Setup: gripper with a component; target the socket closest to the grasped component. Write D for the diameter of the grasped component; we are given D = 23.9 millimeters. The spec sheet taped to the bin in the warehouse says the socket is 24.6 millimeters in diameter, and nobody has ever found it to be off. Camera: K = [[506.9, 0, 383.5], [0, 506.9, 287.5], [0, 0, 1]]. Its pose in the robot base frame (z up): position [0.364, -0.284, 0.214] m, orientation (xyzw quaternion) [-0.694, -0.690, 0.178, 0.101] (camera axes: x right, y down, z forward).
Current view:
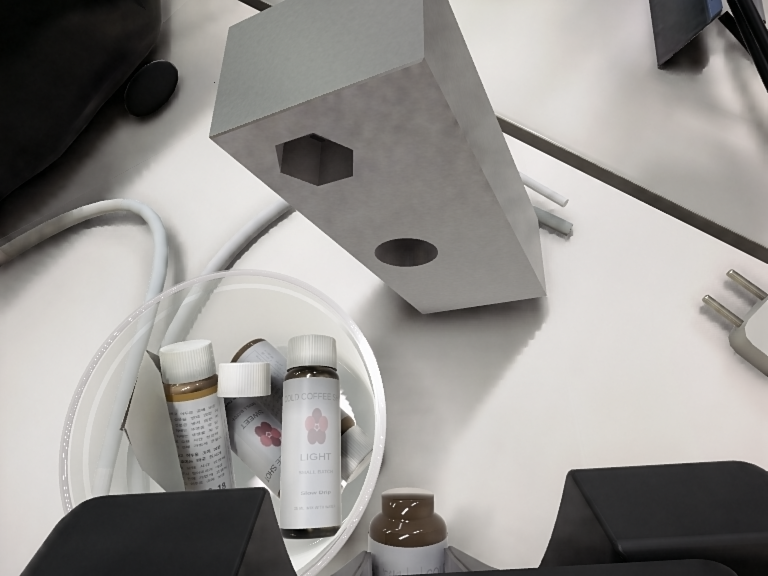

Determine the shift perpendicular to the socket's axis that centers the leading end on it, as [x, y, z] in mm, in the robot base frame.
[0.0, -1.0, -10.0]
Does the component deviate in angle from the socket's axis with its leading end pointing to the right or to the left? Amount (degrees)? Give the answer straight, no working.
0°
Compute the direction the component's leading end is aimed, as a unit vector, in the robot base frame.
[-0.96, 0.01, 0.28]
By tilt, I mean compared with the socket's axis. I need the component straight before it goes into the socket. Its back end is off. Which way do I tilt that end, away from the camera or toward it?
Toward the camera.
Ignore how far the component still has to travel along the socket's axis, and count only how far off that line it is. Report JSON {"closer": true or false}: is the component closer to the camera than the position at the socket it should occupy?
{"closer": true}
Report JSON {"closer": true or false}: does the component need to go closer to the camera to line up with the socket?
{"closer": false}
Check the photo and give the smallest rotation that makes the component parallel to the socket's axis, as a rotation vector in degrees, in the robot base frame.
[0, -16, 1]
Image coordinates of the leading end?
[407, 494]
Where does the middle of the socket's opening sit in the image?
[406, 253]
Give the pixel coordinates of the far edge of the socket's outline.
[406, 266]
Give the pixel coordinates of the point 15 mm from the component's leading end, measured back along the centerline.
[408, 546]
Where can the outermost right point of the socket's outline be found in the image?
[438, 253]
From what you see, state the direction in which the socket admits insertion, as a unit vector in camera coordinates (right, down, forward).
[0.02, -0.92, 0.39]
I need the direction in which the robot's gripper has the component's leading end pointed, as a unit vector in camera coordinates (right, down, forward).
[0.00, -0.99, 0.12]
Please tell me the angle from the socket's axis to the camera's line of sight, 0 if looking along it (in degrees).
63°
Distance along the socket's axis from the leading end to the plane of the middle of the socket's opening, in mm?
87.0 mm
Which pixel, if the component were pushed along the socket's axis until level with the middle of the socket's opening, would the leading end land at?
[406, 241]
